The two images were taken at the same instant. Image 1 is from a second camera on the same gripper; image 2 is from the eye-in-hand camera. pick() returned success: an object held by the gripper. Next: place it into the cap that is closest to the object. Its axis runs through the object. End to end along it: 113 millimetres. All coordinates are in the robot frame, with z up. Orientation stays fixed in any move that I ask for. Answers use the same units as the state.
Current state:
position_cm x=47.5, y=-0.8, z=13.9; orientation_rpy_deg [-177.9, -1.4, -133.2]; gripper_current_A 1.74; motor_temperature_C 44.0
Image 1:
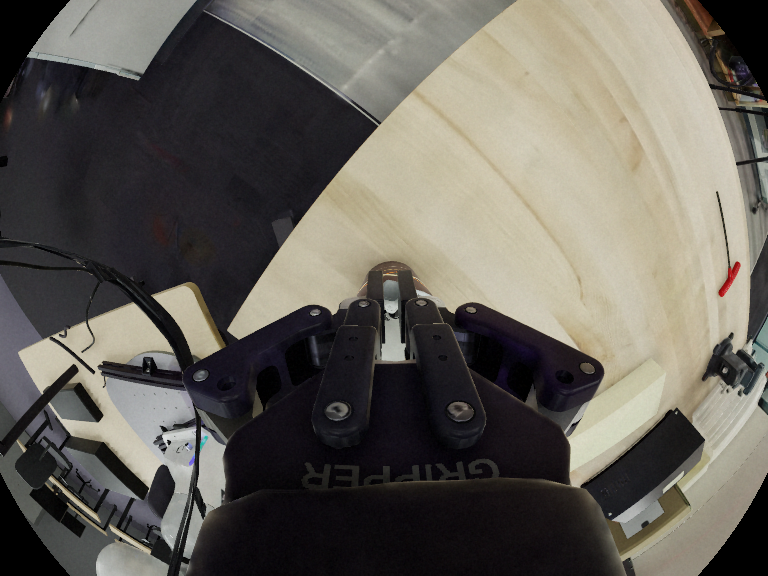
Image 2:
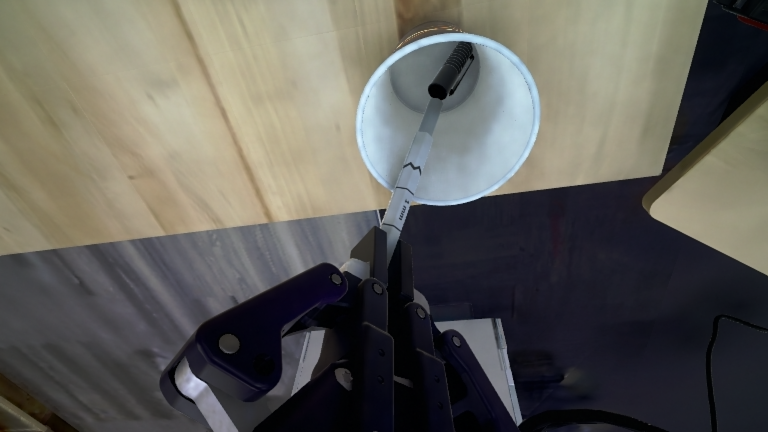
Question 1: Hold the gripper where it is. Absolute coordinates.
x=47.5, y=-0.8, z=13.9
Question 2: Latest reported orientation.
[-177.9, -1.4, -133.2]
